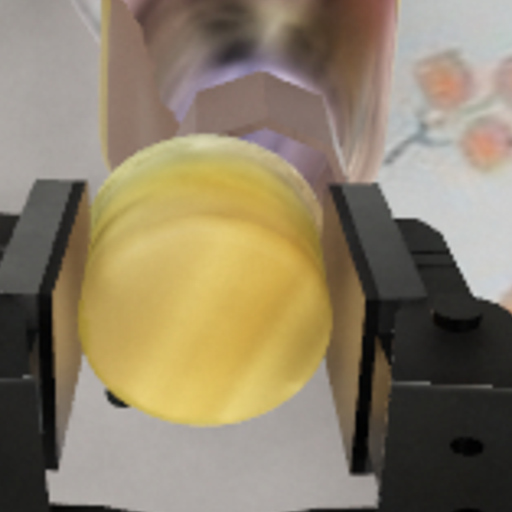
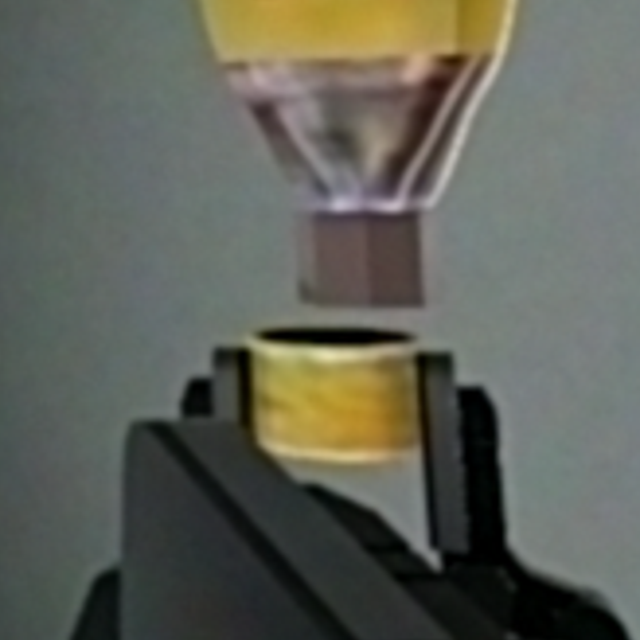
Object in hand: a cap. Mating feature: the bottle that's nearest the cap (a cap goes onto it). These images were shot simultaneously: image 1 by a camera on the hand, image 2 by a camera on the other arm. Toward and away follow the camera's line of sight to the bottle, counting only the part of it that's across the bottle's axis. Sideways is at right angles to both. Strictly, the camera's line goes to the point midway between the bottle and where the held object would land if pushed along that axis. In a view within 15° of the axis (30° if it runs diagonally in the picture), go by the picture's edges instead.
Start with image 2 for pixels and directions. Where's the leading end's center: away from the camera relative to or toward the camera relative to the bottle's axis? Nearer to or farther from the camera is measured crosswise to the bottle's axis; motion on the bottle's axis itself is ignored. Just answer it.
away
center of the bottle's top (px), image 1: (260,205)
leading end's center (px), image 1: (205,241)
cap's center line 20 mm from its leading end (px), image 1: (205,324)
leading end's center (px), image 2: (332,336)
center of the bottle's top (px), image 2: (371,302)
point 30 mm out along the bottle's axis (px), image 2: (379,453)
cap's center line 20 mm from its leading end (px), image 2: (338,435)
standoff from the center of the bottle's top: 7 mm
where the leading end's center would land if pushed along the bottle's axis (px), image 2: (330,301)
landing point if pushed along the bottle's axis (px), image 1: (205,217)
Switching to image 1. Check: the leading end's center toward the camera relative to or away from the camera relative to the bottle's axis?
away
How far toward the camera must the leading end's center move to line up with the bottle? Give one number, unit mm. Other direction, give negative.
2
